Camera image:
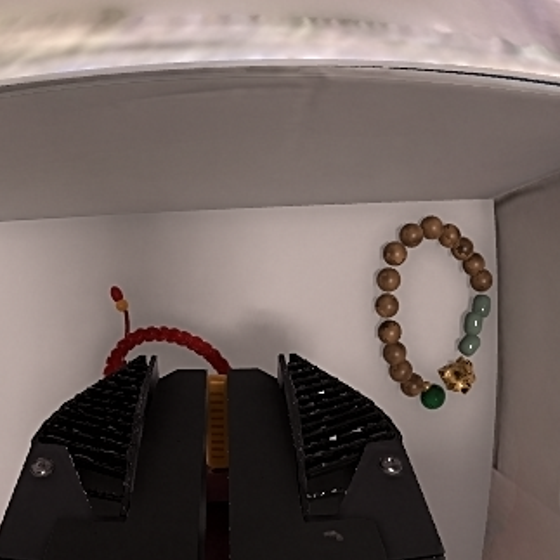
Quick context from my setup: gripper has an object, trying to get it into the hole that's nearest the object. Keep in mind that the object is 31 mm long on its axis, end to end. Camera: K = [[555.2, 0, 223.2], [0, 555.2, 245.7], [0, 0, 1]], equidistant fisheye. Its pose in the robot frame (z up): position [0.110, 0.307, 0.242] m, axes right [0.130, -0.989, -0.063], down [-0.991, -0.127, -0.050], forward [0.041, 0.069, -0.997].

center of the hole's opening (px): (224, 469)
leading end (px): (219, 466)
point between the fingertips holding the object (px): (217, 383)
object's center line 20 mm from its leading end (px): (217, 408)
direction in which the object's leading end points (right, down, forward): [0.02, 0.99, 0.15]
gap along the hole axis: 0.6 mm
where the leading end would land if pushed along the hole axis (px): (219, 468)
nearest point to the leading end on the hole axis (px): (224, 468)
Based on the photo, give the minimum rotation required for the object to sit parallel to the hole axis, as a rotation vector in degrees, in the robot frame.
[-3, 11, 5]
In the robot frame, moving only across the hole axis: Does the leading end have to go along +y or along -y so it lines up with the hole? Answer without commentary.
-y
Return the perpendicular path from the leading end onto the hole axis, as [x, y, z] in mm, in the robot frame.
[0.4, -1.7, 1.7]
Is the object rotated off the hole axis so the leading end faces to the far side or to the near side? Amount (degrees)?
12 degrees to the far side
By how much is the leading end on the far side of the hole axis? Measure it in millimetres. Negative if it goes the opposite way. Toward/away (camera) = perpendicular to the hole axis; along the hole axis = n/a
1.9
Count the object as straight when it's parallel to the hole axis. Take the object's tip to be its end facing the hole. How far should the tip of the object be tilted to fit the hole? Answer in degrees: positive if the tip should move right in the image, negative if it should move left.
+4°
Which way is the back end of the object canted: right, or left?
It's canted right.
